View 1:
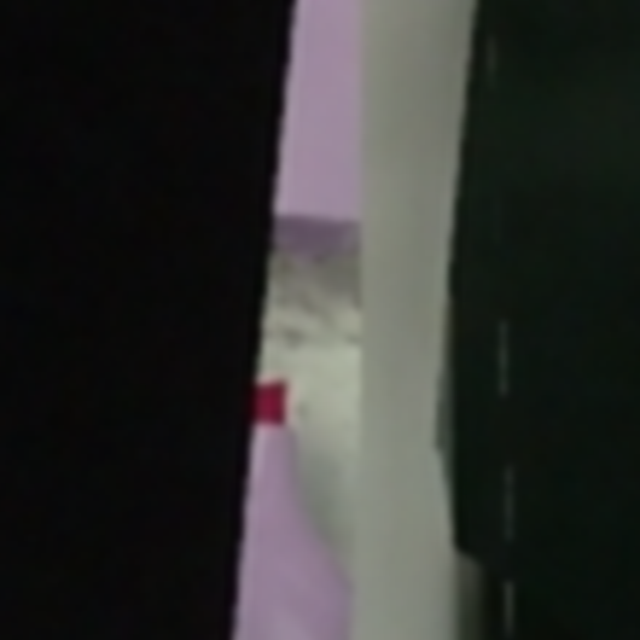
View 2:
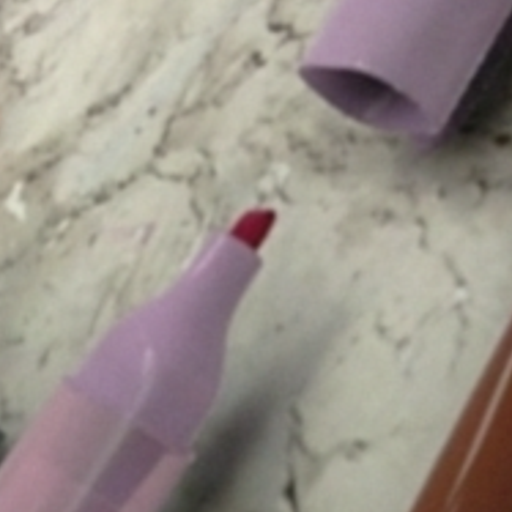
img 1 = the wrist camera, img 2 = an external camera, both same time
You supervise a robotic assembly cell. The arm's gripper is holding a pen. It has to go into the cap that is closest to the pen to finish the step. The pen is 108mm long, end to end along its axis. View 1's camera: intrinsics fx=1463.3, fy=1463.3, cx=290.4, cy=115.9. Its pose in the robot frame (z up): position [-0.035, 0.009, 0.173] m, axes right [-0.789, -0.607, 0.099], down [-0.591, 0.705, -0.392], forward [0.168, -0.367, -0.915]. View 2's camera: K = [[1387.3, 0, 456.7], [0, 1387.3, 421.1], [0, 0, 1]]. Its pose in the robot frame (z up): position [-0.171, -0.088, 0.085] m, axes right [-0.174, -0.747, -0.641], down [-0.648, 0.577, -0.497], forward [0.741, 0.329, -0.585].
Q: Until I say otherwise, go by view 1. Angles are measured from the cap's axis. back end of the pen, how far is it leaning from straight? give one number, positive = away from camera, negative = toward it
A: -3°
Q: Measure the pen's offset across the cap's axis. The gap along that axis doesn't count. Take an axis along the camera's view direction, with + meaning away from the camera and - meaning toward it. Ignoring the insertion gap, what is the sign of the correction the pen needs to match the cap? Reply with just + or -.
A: +
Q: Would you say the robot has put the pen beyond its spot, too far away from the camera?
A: No
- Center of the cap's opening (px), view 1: (316, 235)
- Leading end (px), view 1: (269, 377)
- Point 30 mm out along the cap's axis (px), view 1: (299, 498)
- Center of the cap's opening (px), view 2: (366, 100)
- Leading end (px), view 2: (267, 208)
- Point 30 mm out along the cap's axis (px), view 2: (244, 308)
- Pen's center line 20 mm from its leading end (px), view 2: (177, 342)
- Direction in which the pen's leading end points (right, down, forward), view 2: [0.53, -0.84, 0.14]
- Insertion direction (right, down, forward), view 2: [0.49, -0.87, 0.11]
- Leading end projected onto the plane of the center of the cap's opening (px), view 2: (337, 89)
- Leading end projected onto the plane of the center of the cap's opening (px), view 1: (280, 226)
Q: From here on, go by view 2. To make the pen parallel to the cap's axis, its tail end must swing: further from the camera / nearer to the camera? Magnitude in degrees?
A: 1° further
